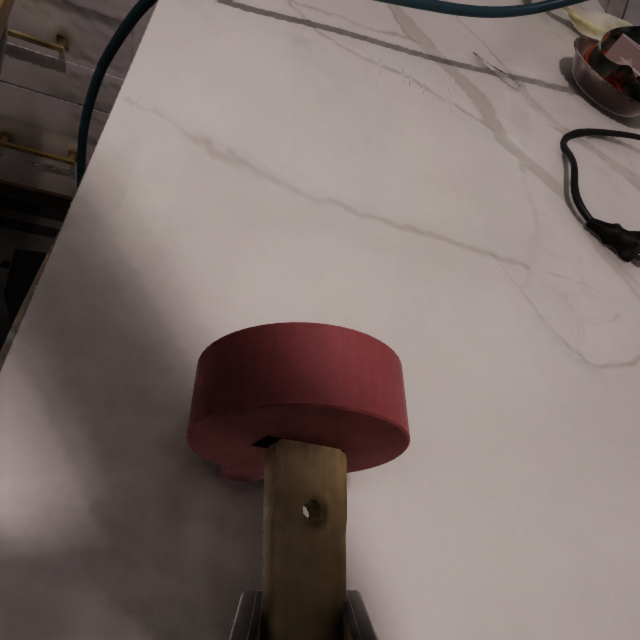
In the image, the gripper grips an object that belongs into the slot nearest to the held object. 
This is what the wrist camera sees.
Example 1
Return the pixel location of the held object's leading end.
(306, 446)

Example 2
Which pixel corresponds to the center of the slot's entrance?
(298, 448)

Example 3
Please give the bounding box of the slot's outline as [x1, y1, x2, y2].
[250, 435, 346, 459]

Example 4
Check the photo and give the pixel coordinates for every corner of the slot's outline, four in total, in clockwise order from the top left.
(250, 445), (266, 435), (346, 450), (326, 459)

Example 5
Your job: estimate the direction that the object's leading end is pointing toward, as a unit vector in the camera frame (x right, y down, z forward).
[-0.02, -0.83, 0.56]

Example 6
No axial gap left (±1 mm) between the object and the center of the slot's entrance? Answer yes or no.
yes

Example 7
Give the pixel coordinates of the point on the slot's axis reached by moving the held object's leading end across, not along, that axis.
(298, 449)

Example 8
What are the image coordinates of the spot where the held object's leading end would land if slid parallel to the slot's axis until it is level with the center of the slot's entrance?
(306, 445)

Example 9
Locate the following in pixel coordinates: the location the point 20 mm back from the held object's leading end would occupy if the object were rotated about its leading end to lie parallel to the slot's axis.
(305, 515)

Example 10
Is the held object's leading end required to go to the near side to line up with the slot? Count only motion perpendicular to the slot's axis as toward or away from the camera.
no

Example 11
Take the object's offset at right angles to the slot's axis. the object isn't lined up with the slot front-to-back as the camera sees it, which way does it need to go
back, away from the camera

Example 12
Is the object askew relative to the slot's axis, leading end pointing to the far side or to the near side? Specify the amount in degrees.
1° to the far side

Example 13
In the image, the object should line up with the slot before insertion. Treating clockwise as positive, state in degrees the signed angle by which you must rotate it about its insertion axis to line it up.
+4°
